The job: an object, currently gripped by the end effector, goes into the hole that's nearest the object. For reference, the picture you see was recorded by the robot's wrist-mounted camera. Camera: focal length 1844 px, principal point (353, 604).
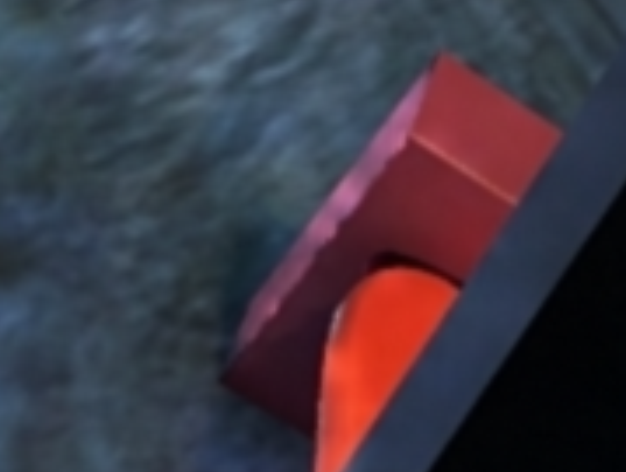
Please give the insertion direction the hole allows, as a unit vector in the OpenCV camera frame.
[0.23, -0.73, 0.65]

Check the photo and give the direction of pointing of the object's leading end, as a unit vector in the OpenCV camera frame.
[0.14, -0.73, 0.67]

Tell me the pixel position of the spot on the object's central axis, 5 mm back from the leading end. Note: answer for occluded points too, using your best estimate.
(429, 318)

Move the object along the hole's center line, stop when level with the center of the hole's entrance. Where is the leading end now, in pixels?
(435, 287)

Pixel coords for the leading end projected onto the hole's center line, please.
(446, 309)

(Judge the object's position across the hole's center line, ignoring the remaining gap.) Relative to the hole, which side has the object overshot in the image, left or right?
Left

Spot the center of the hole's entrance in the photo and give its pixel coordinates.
(448, 303)

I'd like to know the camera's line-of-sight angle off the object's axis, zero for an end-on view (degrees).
38°

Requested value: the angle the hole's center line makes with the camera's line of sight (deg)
40°

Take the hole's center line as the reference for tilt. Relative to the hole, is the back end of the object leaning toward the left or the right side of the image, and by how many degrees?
Toward the right side, 5 degrees

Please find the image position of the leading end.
(433, 293)

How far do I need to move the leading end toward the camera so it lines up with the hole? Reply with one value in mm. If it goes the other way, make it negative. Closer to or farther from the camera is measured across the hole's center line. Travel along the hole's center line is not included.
-1.8
